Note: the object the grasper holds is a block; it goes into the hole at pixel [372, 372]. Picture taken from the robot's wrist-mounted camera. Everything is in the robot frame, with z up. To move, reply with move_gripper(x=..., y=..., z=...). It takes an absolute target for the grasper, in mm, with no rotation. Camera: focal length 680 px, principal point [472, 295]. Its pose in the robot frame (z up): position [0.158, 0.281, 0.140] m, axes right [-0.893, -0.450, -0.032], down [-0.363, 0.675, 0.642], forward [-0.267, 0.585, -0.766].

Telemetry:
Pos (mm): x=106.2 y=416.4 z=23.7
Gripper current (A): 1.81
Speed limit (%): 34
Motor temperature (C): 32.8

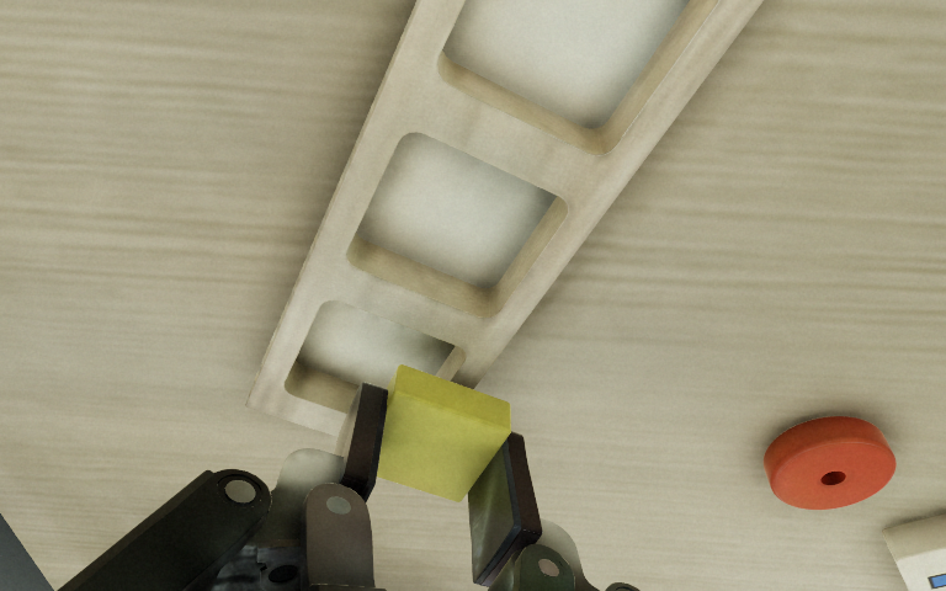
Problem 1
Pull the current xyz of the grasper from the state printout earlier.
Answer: x=106.2 y=416.4 z=23.7

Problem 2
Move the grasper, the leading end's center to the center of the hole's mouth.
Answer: move_gripper(x=125.6, y=414.5, z=16.2)

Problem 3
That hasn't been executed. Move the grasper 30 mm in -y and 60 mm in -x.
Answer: move_gripper(x=46.2, y=386.4, z=23.7)
